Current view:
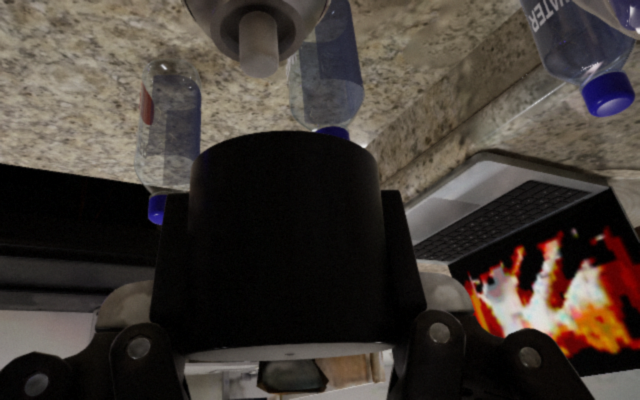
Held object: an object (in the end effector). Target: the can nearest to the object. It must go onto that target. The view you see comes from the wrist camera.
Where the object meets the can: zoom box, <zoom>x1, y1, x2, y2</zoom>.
<zoom>70, 10, 420, 360</zoom>
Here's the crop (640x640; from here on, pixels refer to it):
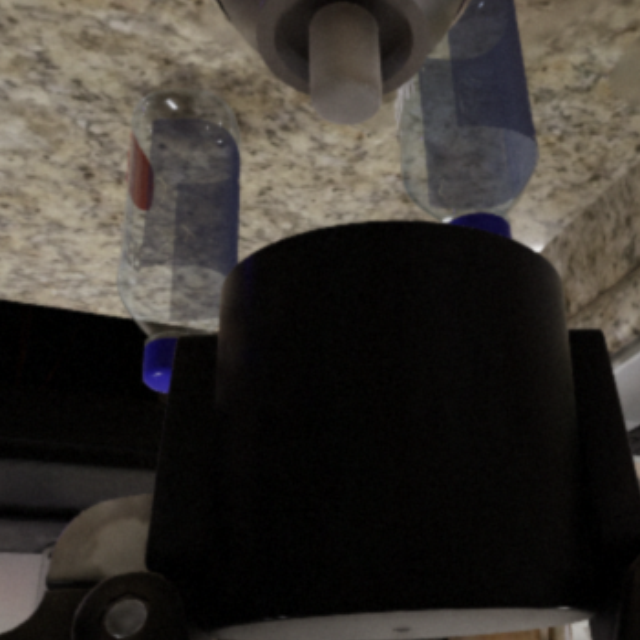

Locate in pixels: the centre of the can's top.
x=347, y=105

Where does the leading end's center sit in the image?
x=394, y=304

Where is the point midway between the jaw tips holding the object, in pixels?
x=393, y=354

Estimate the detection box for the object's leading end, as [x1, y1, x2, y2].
[220, 218, 562, 364]

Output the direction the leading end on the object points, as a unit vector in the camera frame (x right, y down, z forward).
[-0.05, -0.93, 0.37]

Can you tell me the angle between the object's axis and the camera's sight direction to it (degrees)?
65

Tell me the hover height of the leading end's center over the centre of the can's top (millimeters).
37

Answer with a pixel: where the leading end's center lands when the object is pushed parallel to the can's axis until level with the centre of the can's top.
x=382, y=116

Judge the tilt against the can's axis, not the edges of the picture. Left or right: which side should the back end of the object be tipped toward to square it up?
Right

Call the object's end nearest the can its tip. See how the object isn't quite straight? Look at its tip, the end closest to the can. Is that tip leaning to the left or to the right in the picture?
Right

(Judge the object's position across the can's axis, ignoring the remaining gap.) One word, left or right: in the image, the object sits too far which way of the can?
right

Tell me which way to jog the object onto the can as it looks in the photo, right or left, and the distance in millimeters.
Left, 6 millimeters

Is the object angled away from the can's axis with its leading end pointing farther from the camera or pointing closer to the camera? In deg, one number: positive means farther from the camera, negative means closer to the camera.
-4

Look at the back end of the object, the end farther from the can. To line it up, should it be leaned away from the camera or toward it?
Toward it

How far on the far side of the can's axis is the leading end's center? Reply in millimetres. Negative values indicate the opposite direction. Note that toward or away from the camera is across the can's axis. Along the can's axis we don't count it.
3

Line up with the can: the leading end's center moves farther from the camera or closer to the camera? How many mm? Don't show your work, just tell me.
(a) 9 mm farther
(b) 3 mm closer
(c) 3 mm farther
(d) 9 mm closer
b
